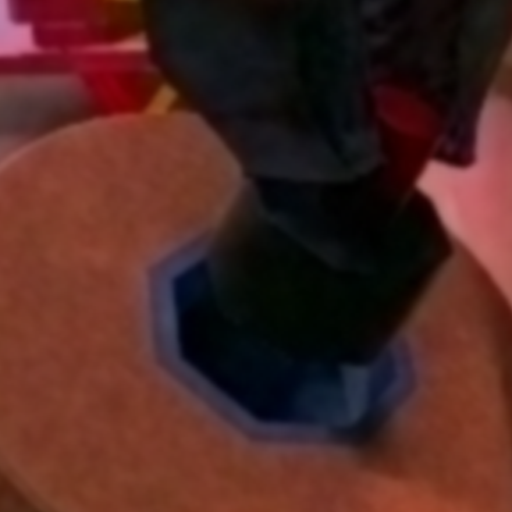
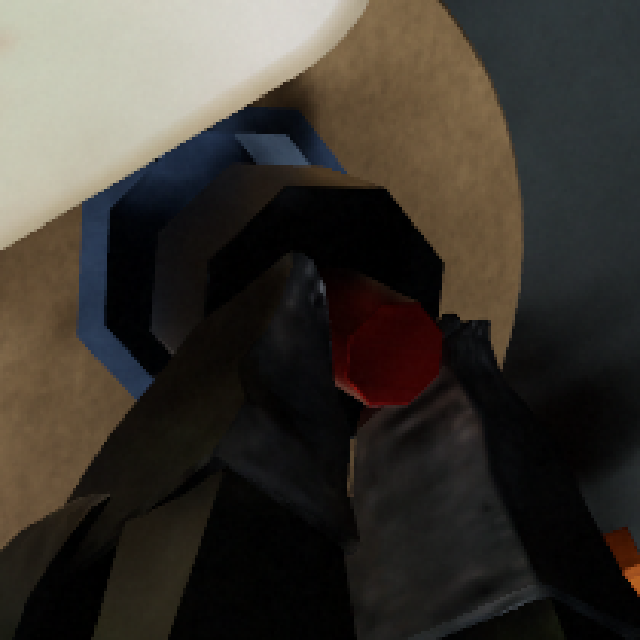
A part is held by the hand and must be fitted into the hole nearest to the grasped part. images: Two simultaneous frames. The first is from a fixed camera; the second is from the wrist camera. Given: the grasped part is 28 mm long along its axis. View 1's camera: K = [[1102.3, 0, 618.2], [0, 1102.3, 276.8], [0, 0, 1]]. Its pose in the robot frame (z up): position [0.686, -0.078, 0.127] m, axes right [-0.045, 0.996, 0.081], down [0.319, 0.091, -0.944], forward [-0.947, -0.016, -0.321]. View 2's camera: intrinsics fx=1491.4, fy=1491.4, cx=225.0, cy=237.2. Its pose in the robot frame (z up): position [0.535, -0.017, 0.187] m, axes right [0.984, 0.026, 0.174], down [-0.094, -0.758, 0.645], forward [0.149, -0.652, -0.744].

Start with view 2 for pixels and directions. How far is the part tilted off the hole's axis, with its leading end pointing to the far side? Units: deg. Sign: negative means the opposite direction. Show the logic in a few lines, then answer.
Leading end at [266, 281]
20 mm back along its center line: [352, 330]
If it were straight, that would be at [372, 312]
The difference has a component of 13.4 px to the near side
At about 9.48 px/mm, that's 13.4 / 9.48 = 1.4 mm
Its tail end leans asin(1.4 / 20) = 4° that way, so its leading end points to the far side
So: 4
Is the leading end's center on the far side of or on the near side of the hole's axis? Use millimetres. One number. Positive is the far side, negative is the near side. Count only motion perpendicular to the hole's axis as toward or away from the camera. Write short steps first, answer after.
View 2: leading end at [266, 281], hole at [230, 266]
View 1: leading end at [307, 293], hole at [289, 330]
Let g be the gap along the axis, d the offset away from view 2's camera, and s the offset downward in view 2
s ≈ 0.5 mm
In view 2 it looks 3.9 mm out along the axis: 0.47 g + 0.88 d = 3.9
In view 1 it looks 5.0 mm out along the axis: 0.7 g - 0.64 d + 0.32 s = 5.0
Solving: g = 7.4 mm, d = 0.5 mm
So: 0.5
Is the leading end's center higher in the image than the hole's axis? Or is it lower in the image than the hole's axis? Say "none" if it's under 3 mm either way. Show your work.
Leading end at [266, 281], hole at [230, 266]
Gap along the axis ≈ 7.3 mm
Pushed straight in, it lands at [233, 272]
Its miss has a component of 4.4 px toward the bottom of the picture
Scale that way ≈ 9.53 px/mm
Offset = 4.4 / 9.53 = 0.5 mm
So: none
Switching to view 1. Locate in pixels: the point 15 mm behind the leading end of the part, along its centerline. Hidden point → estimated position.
[357, 201]
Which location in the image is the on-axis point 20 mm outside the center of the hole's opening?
[356, 227]
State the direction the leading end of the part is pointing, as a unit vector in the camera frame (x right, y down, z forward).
[-0.52, 0.71, 0.47]
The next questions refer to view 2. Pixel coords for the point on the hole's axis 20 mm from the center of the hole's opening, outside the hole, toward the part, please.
[327, 294]
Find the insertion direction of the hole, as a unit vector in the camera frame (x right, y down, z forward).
[-0.45, -0.11, 0.89]
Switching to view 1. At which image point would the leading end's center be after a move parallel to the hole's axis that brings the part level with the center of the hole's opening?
[284, 329]
